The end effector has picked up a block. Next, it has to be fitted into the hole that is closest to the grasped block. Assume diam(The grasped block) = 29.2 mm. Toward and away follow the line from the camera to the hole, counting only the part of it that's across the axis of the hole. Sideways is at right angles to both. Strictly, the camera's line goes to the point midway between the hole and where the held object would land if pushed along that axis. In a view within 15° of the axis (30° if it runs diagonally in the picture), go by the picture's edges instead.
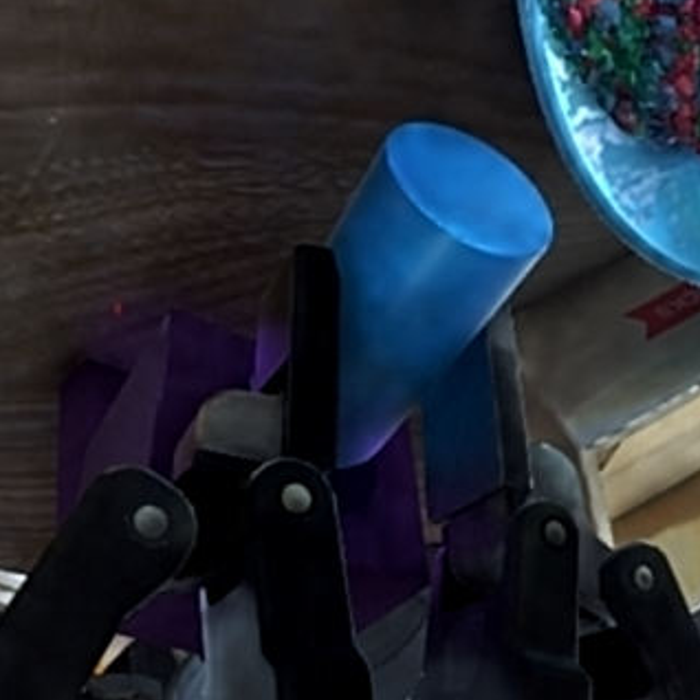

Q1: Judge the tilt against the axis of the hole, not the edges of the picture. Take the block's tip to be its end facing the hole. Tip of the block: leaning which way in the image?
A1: Right
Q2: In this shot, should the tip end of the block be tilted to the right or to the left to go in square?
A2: It should be tilted to the left.
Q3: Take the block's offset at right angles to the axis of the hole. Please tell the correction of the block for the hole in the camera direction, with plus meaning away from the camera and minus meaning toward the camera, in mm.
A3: -5 mm
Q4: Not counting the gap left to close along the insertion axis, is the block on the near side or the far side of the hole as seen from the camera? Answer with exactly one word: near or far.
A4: far
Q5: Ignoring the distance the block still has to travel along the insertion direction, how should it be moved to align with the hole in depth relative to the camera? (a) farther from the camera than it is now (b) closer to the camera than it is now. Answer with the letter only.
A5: b
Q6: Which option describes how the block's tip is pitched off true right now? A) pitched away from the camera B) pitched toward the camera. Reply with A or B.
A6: A
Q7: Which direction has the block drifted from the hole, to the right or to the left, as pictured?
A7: It has drifted to the left.
